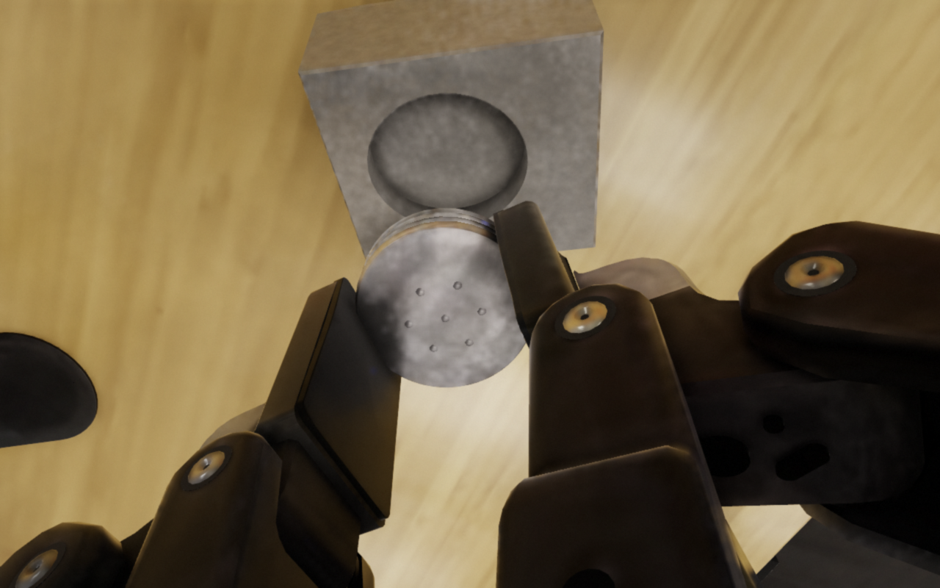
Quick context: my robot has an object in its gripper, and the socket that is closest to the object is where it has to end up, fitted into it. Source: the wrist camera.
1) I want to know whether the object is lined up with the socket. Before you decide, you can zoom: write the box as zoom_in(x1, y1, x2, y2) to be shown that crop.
zoom_in(260, 0, 730, 470)
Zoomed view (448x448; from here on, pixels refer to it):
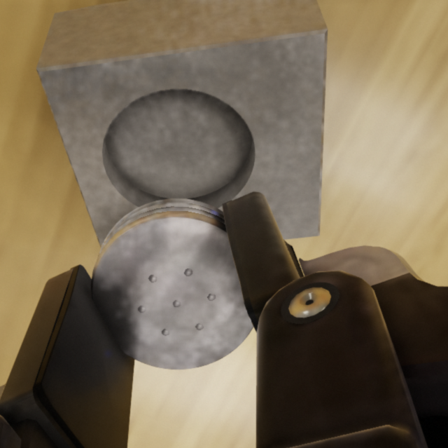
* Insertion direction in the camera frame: [-0.03, -0.74, 0.67]
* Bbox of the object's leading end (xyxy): [96, 198, 258, 346]
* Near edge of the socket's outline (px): [179, 88]
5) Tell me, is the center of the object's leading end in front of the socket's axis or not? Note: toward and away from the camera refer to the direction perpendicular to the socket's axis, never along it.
No
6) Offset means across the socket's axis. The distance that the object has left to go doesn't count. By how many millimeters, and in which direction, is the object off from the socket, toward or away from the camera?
5.6 mm away from the camera
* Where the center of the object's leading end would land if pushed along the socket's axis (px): [178, 180]
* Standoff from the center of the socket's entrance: 2.90 cm
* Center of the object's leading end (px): [177, 277]
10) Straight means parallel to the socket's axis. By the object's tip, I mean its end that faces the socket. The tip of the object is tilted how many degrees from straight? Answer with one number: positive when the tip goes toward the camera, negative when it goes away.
-23°
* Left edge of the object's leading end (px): [95, 276]
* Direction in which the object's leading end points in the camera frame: [-0.02, -0.42, 0.91]
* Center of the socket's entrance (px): [179, 159]
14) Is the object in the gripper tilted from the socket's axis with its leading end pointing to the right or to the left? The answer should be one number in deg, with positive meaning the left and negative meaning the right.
-1
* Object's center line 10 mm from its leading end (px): [177, 301]
